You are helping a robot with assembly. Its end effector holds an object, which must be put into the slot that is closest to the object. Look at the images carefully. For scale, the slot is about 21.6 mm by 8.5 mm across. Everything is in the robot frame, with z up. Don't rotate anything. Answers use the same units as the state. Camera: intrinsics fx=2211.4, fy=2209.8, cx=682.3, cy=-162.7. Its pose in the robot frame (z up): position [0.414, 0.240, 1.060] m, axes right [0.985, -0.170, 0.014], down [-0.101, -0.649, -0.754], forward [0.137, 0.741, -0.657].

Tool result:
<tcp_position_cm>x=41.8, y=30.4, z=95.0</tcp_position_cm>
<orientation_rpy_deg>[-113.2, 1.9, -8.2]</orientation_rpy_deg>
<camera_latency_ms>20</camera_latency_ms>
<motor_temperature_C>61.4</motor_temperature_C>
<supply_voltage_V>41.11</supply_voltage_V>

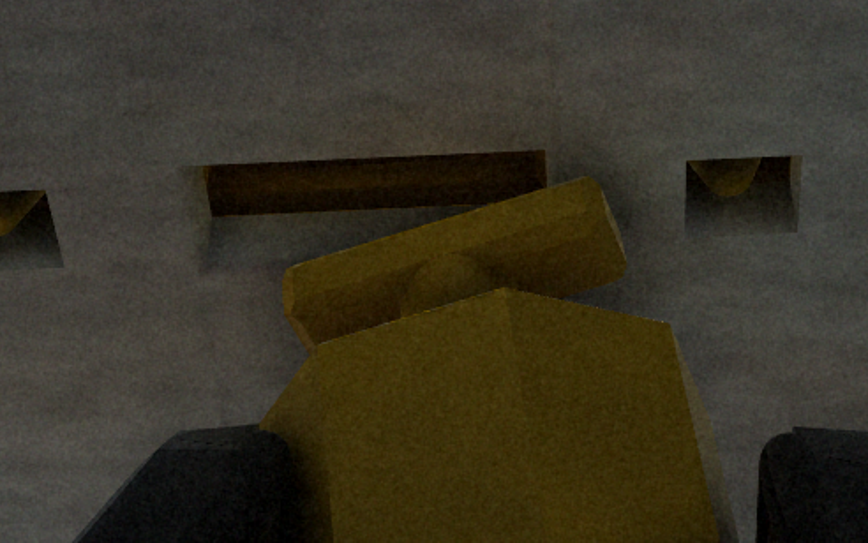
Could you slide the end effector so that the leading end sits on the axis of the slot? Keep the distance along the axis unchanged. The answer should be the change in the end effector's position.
x=-0.5, y=0.0, z=0.0
